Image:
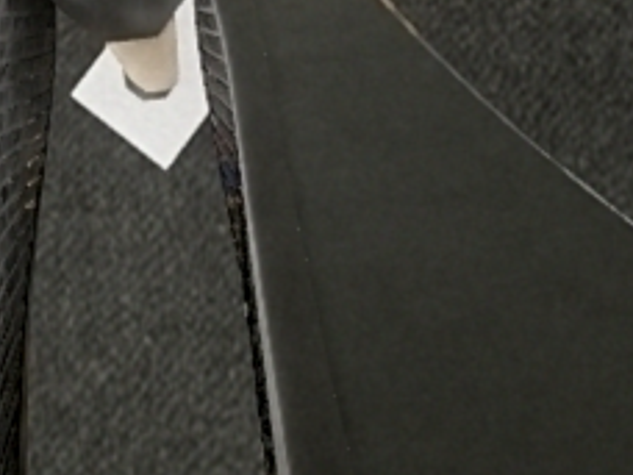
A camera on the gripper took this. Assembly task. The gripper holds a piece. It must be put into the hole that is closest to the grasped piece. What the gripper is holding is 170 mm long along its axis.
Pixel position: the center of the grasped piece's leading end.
[153, 66]
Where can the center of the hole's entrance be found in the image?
[150, 72]
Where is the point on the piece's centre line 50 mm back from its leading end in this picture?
[146, 45]
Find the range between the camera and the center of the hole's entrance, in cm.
27.6 cm
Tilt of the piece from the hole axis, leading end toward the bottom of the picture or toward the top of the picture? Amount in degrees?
0 deg
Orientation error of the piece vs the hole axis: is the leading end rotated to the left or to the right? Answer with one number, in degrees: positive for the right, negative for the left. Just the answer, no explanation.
1
